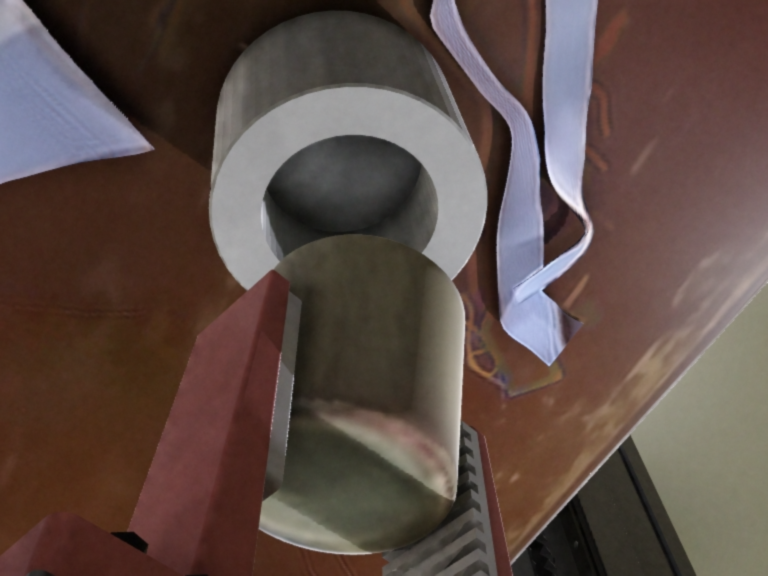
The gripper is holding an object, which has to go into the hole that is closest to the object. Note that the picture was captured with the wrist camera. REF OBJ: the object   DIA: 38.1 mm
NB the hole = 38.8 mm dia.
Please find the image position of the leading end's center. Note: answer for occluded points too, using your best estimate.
[363, 310]
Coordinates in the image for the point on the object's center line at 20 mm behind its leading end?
[350, 388]
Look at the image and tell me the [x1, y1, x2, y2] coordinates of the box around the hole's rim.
[260, 134, 438, 288]
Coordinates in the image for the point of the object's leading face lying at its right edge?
[465, 309]
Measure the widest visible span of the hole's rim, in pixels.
178
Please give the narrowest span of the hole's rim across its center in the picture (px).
152
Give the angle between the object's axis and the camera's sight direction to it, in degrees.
43
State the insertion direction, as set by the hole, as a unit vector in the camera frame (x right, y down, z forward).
[-0.11, -0.58, 0.81]
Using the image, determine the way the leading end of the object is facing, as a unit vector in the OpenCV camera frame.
[0.10, -0.65, 0.75]
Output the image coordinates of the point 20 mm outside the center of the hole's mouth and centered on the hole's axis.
[359, 267]
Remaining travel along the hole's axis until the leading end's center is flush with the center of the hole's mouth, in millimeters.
34.2 mm
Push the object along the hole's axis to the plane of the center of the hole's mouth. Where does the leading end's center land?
[348, 217]
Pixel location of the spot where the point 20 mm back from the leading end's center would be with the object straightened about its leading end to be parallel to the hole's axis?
[375, 381]
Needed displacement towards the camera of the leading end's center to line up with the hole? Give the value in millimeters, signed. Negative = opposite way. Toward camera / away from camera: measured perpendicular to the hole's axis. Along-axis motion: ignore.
0.3
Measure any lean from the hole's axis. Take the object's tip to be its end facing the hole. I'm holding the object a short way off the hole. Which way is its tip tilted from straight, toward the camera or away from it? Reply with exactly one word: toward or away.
toward
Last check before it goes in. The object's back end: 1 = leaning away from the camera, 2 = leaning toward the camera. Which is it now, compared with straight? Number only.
1
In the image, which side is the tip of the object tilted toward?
Right
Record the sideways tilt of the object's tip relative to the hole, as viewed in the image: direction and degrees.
Right, 13°
